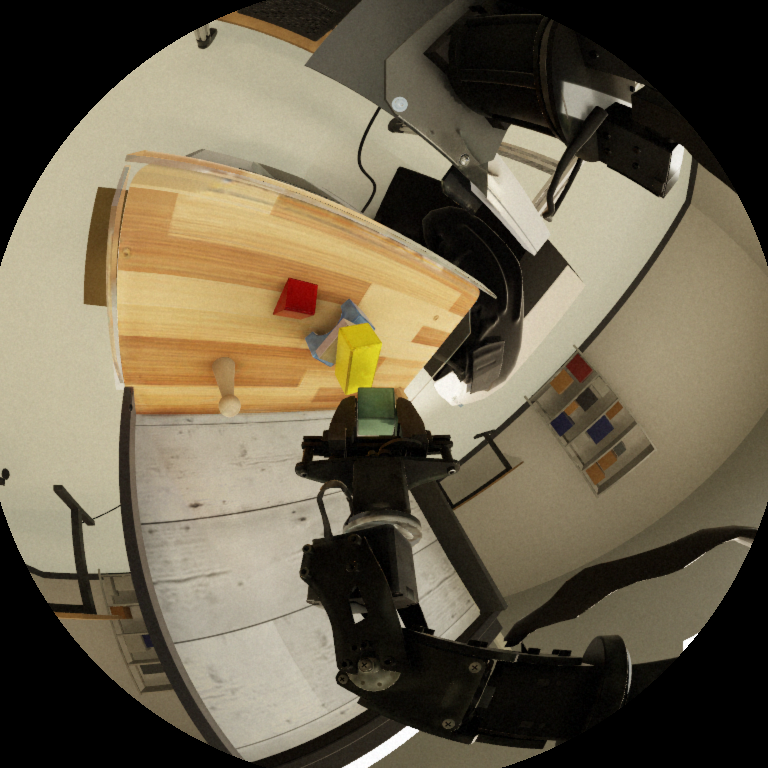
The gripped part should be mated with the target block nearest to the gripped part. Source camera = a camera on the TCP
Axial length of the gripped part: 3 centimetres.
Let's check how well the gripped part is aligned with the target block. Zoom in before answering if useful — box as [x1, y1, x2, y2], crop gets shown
[310, 290, 450, 430]
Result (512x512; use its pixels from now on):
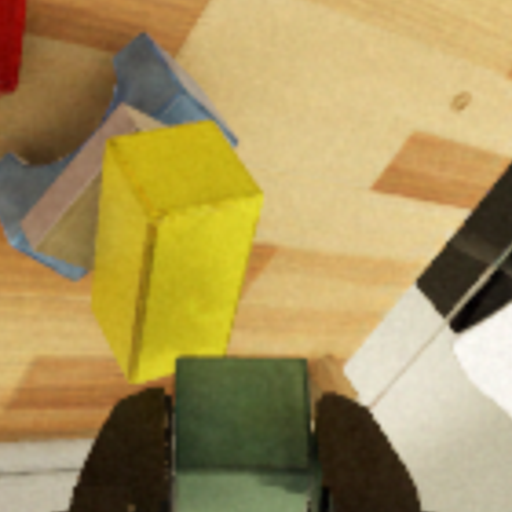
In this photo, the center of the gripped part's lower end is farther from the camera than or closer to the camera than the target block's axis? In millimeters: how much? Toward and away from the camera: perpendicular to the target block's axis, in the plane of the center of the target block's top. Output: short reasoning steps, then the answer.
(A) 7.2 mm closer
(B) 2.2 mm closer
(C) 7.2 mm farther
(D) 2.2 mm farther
Leading end at x=238, y=390, target block at x=194, y=298
Gap along the axis ≈ 23.6 mm
Pushed straight on, it lands at x=195, y=317
Its miss has a component of 16.6 px farther from the camera
Scale that way ≈ 2.32 px/mm
Offset = 16.6 / 2.32 = 7.2 mm
Answer: C
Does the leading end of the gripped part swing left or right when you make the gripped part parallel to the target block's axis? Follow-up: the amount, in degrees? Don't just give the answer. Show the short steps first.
Leading end at x=238, y=390
20 mm back along its center line: x=240, y=465
If it were straight, that would be at x=278, y=458
The difference has a component of 36.2 px left
At about 4.5 px/mm, that's 36.2 / 4.5 = 8.0 mm
Its tail end leans asin(8.0 / 20) = 24° that way, so its leading end points right
Answer: 24 deg left
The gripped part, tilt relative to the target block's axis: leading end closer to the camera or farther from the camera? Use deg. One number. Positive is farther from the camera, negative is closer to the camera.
9
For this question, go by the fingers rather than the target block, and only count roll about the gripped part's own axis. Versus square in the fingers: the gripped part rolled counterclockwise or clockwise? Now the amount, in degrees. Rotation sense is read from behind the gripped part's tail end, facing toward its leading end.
1 deg clockwise
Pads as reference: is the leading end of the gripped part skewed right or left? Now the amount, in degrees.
0 deg
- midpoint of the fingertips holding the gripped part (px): x=242, y=431
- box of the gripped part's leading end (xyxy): [174, 352, 307, 423]
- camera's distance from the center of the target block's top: 24.1 cm
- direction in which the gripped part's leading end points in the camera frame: [-0.04, -0.80, 0.60]
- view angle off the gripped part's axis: 56 deg
